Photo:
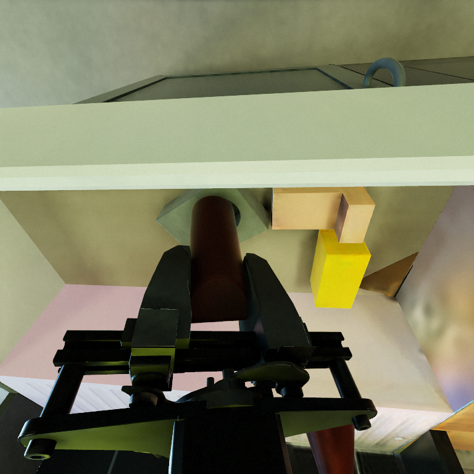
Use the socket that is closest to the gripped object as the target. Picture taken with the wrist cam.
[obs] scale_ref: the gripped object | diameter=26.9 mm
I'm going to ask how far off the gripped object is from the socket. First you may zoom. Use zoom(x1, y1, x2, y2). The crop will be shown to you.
zoom(110, 150, 320, 360)
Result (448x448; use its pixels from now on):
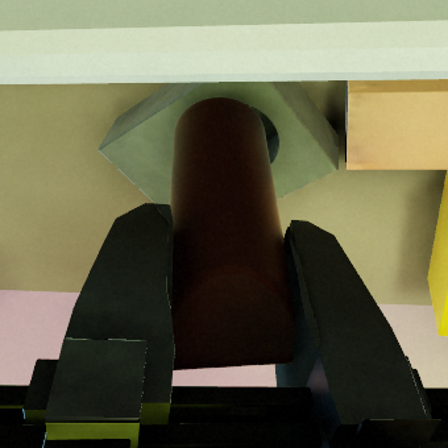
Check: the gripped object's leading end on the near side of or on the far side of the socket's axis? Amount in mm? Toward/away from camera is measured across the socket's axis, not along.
near side, 4.8 mm
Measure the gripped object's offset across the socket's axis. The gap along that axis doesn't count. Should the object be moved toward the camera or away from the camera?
away from the camera
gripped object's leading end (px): (219, 135)
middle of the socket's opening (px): (234, 141)
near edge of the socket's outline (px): (245, 103)
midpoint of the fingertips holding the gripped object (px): (225, 246)
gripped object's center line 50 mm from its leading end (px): (226, 261)
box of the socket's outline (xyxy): [189, 101, 279, 176]
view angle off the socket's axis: 36 degrees
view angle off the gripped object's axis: 34 degrees
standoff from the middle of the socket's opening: 6.0 mm
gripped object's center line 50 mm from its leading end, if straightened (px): (182, 260)
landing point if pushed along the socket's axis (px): (223, 124)
